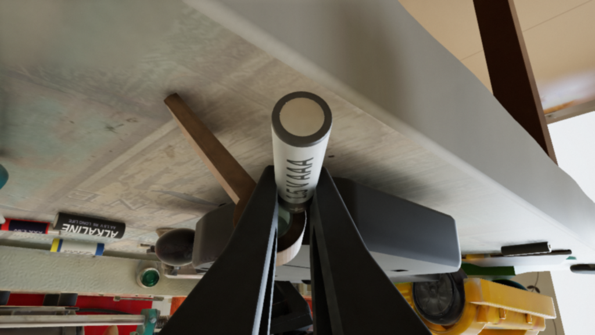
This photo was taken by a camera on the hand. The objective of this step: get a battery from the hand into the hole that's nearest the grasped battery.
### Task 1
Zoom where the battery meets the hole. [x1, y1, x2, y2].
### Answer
[240, 140, 380, 280]
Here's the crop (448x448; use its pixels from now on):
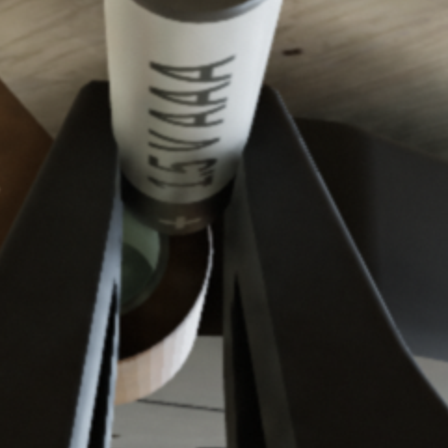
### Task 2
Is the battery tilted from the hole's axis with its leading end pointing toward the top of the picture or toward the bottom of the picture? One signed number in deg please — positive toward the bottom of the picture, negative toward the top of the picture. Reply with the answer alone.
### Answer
1
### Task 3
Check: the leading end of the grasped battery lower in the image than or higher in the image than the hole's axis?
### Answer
higher
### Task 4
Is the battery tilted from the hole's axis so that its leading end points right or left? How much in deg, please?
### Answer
0°
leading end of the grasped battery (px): [175, 183]
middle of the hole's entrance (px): [95, 246]
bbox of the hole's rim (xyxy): [31, 184, 158, 310]
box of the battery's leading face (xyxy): [118, 129, 232, 239]
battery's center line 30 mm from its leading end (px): [188, 38]
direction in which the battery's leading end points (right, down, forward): [-0.03, 0.38, 0.92]
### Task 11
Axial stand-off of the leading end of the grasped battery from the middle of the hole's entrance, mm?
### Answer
Hard to tell when looking along the axis: about 1 to 13 mm. A look from the side would settle it.
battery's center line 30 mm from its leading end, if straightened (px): [185, 44]
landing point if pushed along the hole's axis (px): [174, 203]
